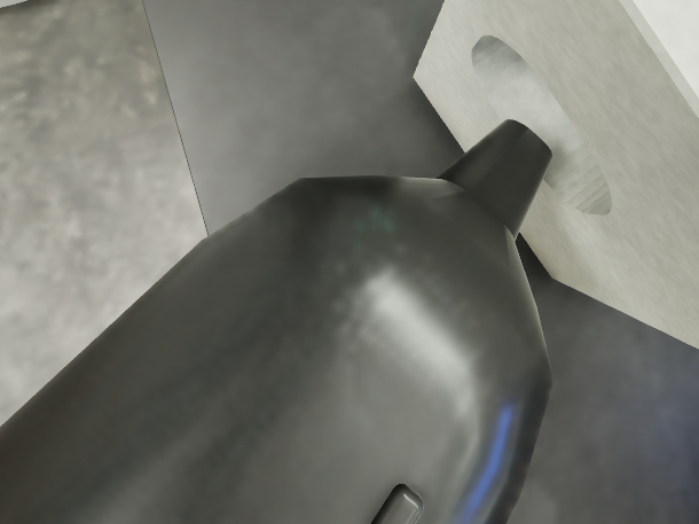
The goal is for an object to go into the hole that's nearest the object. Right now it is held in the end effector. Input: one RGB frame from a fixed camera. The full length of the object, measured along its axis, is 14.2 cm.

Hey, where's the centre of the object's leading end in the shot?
(524, 142)
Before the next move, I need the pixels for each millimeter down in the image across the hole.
6.5
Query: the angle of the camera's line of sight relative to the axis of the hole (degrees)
74°
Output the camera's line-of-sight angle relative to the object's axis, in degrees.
64°
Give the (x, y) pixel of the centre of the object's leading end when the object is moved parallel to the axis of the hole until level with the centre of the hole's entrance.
(538, 132)
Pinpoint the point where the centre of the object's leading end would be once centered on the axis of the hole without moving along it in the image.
(521, 138)
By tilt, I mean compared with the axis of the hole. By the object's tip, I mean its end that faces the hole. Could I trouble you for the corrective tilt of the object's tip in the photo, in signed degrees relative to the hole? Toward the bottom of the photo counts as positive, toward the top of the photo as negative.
+15°
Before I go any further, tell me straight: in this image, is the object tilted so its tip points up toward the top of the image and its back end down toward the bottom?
Yes
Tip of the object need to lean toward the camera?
Yes
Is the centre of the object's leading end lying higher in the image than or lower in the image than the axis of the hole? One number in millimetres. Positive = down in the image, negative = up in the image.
1
